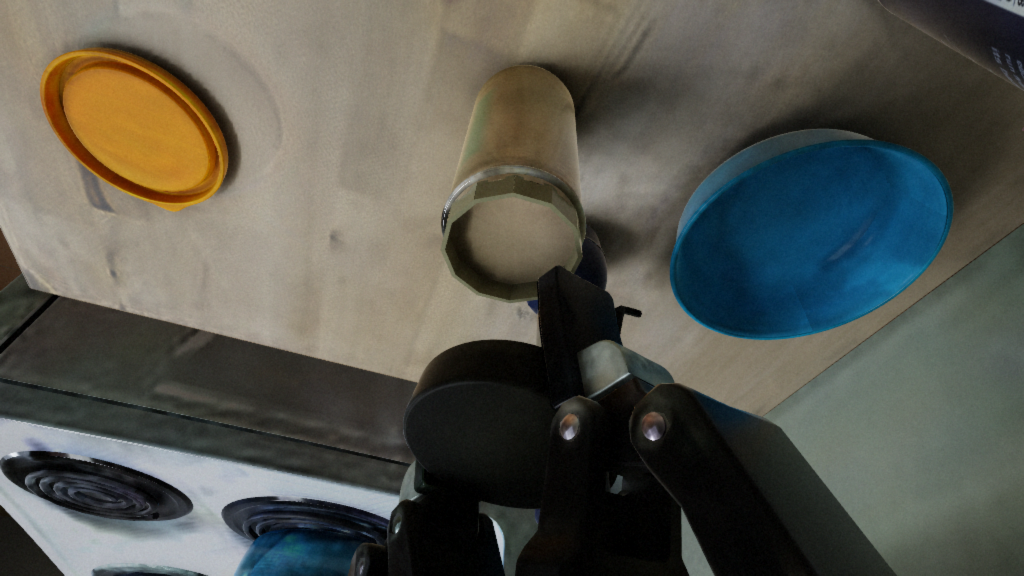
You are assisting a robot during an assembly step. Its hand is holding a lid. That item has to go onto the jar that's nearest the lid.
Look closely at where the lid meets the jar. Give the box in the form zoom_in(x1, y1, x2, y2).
zoom_in(310, 150, 720, 560)
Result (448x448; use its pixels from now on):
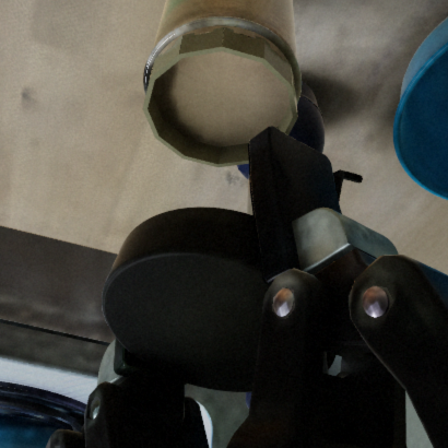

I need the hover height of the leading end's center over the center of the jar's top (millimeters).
47.9

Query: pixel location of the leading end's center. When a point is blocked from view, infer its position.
[221, 283]

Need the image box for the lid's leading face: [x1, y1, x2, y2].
[120, 205, 327, 346]

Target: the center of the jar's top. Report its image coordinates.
[219, 113]

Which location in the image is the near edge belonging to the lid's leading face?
[230, 207]

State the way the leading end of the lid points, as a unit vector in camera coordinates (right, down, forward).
[0.20, -0.60, 0.78]

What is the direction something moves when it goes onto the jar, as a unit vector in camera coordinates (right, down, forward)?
[0.06, -0.69, 0.72]

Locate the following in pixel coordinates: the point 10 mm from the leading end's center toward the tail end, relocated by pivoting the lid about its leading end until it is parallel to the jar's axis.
[218, 322]

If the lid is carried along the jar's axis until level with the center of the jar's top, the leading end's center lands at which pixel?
[230, 145]

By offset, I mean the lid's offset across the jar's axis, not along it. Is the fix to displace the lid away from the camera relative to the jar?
No

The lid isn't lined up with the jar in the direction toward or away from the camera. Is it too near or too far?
Too far

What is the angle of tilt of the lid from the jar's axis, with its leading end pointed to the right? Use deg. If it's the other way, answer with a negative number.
8

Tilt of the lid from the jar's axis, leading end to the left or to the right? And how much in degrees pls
8 degrees right

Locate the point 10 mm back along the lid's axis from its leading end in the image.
[212, 318]

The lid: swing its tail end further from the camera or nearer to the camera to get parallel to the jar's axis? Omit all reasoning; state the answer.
Further

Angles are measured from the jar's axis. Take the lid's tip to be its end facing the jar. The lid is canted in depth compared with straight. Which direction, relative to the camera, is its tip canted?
Away from the camera
